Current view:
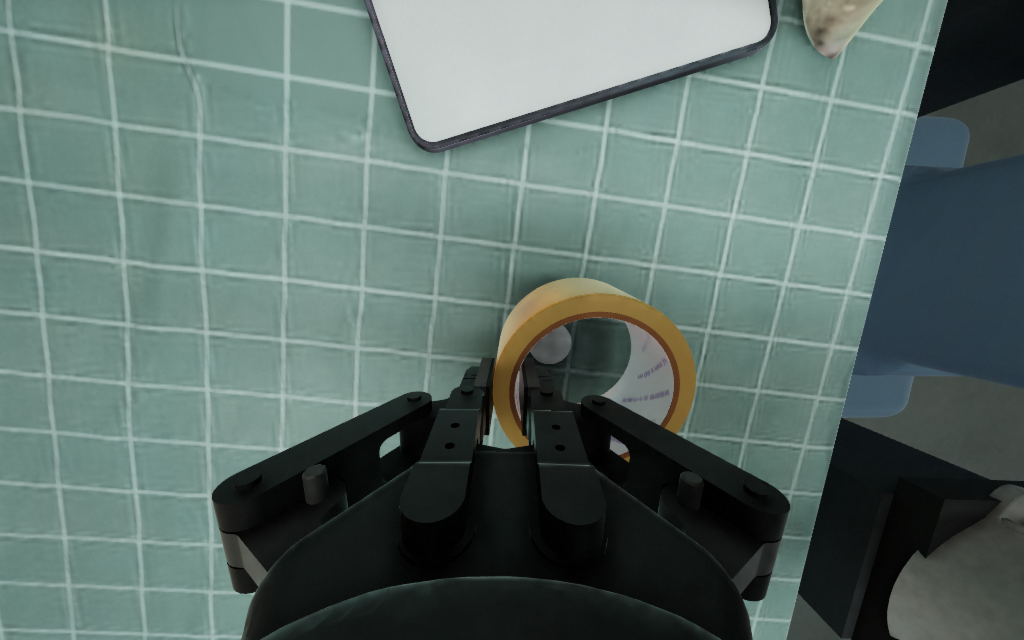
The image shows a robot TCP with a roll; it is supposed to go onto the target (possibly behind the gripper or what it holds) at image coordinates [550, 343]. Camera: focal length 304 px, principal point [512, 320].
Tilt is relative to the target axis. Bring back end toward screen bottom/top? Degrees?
Toward screen top, 7°
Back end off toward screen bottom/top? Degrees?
Toward screen bottom, 7°
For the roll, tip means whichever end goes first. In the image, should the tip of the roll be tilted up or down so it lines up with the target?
down
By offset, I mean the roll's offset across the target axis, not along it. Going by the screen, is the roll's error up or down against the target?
The error is down on the screen.
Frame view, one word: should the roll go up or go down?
up
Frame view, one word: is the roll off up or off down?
down
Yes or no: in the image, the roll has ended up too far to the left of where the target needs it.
No
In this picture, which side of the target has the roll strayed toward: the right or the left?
It has strayed toward the right.
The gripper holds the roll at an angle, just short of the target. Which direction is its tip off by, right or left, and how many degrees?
Right, 4 degrees
